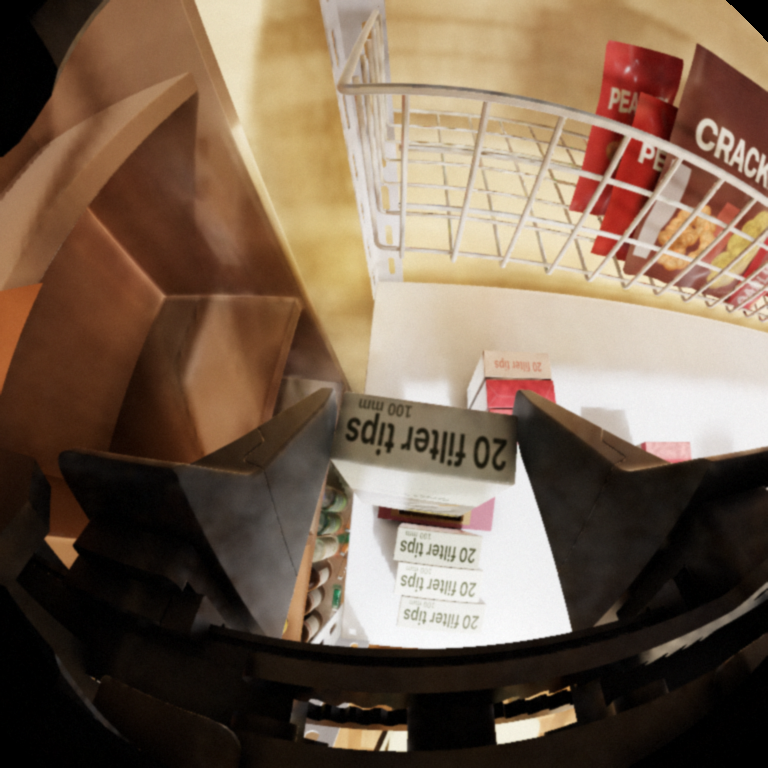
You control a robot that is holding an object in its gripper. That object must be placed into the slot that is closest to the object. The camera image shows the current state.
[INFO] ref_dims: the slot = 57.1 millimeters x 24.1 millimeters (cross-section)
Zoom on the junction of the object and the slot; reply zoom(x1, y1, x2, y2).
zoom(320, 390, 510, 580)
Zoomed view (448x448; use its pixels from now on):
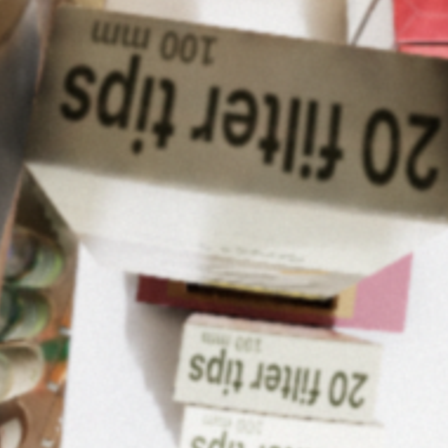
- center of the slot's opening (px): (265, 269)
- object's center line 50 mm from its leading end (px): (231, 196)
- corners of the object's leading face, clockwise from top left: (113, 177), (338, 210), (327, 301), (96, 266)
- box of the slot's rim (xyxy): [183, 227, 345, 310]

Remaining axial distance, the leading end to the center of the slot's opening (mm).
Can't tell exactly when looking along the axis: roughly 107 to 140 mm. A side view would settle it.
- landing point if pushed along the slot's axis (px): (217, 258)

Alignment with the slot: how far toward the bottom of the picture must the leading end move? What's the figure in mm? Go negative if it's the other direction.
4.5

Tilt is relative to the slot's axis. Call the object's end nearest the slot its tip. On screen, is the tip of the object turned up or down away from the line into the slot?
down

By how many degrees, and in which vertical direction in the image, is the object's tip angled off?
5° down

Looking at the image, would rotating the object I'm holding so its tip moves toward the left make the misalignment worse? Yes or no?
Yes
